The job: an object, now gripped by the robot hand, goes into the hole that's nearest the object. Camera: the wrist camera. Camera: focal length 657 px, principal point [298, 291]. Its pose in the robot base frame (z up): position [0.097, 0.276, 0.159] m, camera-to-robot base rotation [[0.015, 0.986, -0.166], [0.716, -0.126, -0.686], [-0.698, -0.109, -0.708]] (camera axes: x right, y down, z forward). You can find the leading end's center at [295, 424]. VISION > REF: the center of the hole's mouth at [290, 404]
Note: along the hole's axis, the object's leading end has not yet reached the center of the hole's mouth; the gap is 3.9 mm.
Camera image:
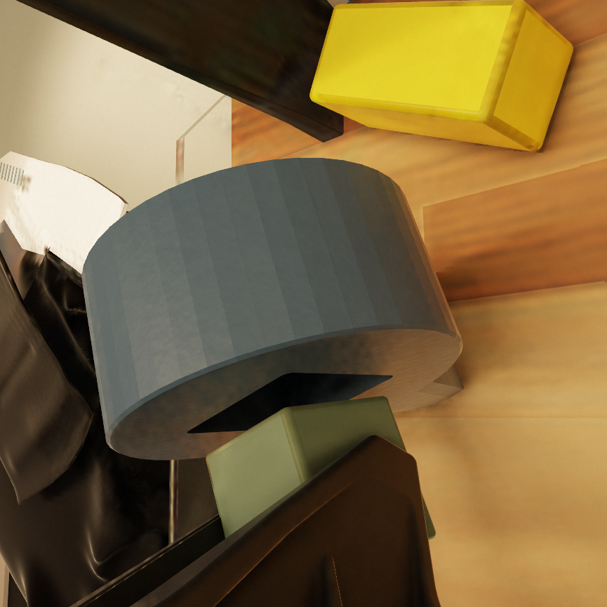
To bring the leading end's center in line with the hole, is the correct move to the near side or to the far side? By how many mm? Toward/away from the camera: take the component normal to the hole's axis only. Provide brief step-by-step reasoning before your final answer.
Leading end at [295, 424], hole at [290, 404]
Gap along the axis ≈ 3.9 mm
Pushed straight in, it lands at [290, 406]
Its miss has a component of 2.1 px to the far side
Scale that way ≈ 1.14 px/mm
Offset = 2.1 / 1.14 = 1.8 mm
=> 1.8 mm to the near side
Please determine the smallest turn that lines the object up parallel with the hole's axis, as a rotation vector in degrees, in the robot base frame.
[1, -2, 0]
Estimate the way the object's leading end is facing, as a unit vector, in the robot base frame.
[-0.94, -0.35, 0.04]
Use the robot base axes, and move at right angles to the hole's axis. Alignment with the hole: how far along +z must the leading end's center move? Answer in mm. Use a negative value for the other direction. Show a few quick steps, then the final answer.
Move right ≈ 0.2 mm, along [-0.25, 0.68, -0.68]
Move to the far side ≈ -1.8 mm, along [0.24, -0.64, -0.73]
z: 0.2 × -0.68 + -1.8 × -0.73 = 1.2 mm
=> 1.2
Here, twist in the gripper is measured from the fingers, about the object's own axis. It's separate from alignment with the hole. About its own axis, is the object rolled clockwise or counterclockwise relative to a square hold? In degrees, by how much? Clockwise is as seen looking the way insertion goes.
4° counterclockwise
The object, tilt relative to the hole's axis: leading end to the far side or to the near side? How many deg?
2° to the near side
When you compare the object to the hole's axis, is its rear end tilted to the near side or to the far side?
far side
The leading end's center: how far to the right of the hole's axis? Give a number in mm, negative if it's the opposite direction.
-0.2
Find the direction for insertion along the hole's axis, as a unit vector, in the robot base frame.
[-0.94, -0.35, 0.00]
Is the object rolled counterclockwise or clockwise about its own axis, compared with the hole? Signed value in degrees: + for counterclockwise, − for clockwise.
5
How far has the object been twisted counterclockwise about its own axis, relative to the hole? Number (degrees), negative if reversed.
5
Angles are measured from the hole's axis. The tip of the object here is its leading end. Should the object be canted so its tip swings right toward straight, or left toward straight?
Right
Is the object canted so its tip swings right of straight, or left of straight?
Left
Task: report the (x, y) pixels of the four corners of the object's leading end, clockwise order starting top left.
[201, 455], [283, 405], [389, 393], [303, 438]
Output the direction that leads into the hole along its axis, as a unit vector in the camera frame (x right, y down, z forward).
[-0.26, -0.88, 0.39]
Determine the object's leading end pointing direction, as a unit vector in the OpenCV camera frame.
[-0.29, -0.89, 0.36]
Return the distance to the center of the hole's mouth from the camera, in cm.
14.1 cm
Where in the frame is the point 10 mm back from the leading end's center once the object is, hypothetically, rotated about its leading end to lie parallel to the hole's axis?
[307, 471]
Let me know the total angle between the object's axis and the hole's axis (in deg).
3
